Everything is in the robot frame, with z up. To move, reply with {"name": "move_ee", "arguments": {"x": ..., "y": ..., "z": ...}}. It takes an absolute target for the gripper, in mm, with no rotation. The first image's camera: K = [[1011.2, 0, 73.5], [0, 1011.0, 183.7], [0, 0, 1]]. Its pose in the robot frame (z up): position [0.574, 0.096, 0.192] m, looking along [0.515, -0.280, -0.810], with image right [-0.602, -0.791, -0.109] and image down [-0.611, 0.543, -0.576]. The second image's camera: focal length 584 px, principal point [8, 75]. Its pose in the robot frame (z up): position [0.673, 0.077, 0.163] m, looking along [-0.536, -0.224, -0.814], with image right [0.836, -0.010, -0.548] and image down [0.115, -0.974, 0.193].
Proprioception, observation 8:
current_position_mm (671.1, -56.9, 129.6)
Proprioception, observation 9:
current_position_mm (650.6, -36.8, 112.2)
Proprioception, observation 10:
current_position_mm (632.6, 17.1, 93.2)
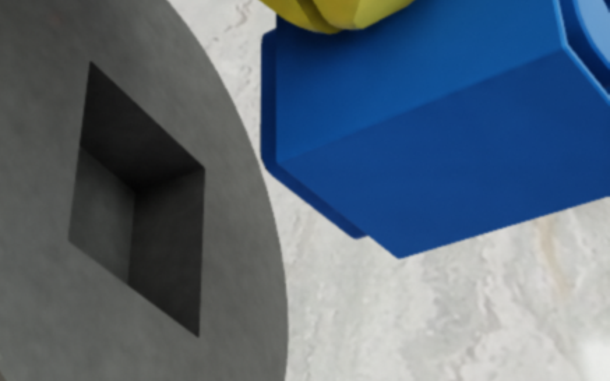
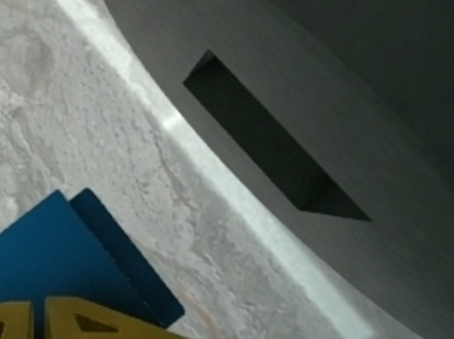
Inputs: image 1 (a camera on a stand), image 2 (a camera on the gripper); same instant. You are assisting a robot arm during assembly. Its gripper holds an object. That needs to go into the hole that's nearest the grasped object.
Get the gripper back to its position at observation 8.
{"name": "move_ee", "arguments": {"x": 671.1, "y": -56.9, "z": 129.6}}

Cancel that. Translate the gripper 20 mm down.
{"name": "move_ee", "arguments": {"x": 632.6, "y": 17.1, "z": 73.2}}
